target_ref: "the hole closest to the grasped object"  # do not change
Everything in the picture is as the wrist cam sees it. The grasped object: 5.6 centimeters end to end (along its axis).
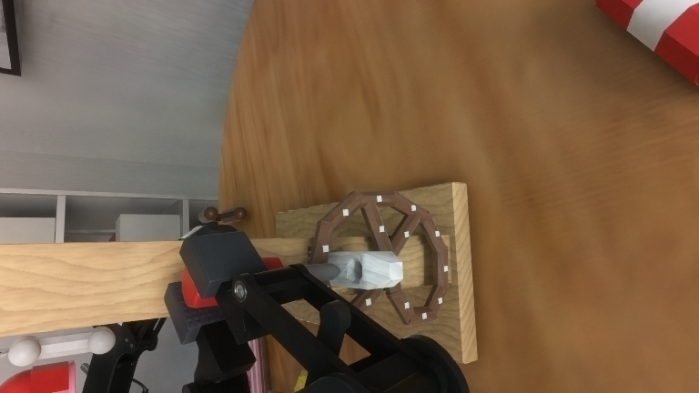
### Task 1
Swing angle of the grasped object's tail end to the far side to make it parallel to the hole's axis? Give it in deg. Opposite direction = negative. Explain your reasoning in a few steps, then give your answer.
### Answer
Leading end at (338, 270)
50 mm back along its center line: (208, 282)
If it were straight, that would be at (203, 281)
The difference has a component of 4.3 px to the near side
At about 1.0 px/mm, that's 4.3 / 1.0 = 4.3 mm
Its tail end leans asin(4.3 / 50) = 5° that way, so its leading end points to the far side
Answer: 5
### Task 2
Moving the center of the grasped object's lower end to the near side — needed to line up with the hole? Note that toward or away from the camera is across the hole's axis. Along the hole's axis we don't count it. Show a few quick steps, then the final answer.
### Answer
Leading end at (338, 270), hole at (354, 270)
Gap along the axis ≈ 3.0 mm
Pushed straight in, it lands at (345, 270)
Its miss has a component of 9.1 px to the far side
Scale that way ≈ 1.54 px/mm
Offset = 9.1 / 1.54 = 5.9 mm
Answer: Yes
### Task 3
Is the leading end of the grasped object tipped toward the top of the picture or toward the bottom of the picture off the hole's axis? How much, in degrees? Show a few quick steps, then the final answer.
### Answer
Leading end at (338, 270)
50 mm back along its center line: (208, 282)
If it were straight, that would be at (203, 281)
The difference has a component of 1.9 px toward the bottom of the picture
At about 3.36 px/mm, that's 1.9 / 3.36 = 0.6 mm
Its tail end leans asin(0.6 / 50) = 1° that way, so its leading end points toward the top of the picture
Answer: Up, 1°
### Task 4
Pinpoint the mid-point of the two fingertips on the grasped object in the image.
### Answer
(203, 267)
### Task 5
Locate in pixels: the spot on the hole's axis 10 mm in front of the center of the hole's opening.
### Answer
(331, 272)
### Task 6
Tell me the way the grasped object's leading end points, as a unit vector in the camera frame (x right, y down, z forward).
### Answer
[0.76, 0.04, 0.65]
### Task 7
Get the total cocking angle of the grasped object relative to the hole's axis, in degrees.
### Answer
5°
